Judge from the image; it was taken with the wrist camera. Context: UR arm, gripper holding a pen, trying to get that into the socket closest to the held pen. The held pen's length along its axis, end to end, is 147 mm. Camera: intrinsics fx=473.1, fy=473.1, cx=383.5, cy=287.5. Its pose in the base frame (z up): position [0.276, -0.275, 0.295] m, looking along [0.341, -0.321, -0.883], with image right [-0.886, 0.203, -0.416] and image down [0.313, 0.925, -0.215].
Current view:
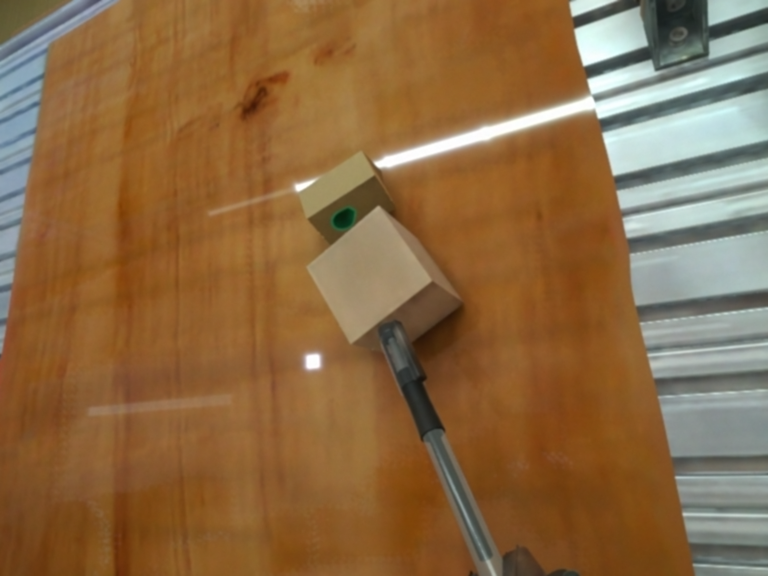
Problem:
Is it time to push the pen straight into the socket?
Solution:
No. Tilt the pen's tail end 2° further from the camera, pivoting on its leading end. Then guide it straight in.
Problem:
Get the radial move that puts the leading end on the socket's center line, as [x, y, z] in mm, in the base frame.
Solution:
[0.0, -0.2, 0.4]
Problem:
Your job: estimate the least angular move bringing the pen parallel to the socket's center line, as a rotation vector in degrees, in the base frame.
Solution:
[-2, 0, -2]
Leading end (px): [388, 327]
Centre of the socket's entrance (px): [344, 218]
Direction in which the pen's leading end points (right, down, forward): [-0.30, -0.63, 0.72]
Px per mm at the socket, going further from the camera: 1.2
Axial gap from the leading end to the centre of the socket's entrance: 101.6 mm
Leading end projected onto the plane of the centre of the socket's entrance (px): [344, 219]
